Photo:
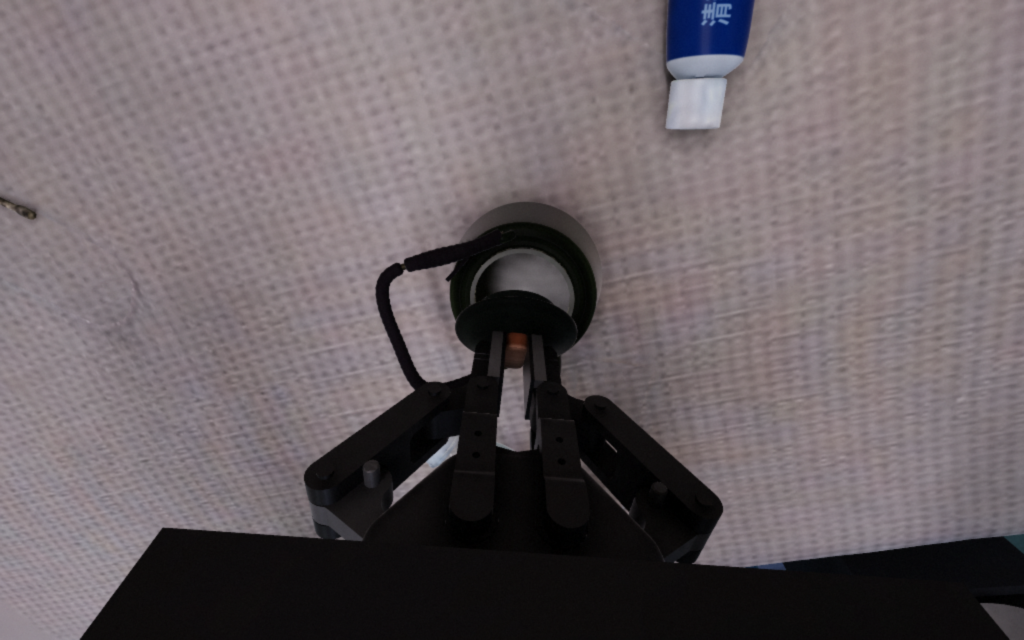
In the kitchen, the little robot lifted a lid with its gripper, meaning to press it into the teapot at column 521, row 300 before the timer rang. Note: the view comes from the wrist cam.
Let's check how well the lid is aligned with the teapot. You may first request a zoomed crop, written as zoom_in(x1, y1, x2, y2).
zoom_in(450, 220, 620, 390)
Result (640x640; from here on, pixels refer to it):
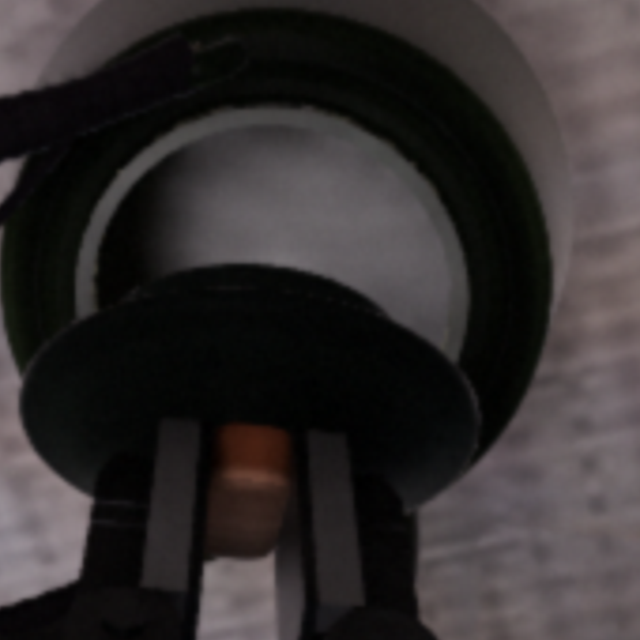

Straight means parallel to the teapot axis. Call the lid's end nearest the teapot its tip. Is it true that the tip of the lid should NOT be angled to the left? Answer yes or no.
yes

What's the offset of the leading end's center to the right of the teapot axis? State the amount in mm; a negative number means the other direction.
-1.0

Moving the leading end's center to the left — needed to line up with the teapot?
No

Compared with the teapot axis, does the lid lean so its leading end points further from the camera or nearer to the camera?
Nearer

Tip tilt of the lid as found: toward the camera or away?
As found, the tip is tilted 36° toward the camera.
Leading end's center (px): (252, 351)
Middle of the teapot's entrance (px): (270, 303)
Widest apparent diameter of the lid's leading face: 305 px
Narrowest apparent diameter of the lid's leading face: 166 px
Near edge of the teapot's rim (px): (307, 128)
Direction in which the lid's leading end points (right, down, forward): [0.06, -0.85, 0.53]
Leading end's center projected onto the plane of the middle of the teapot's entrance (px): (263, 302)
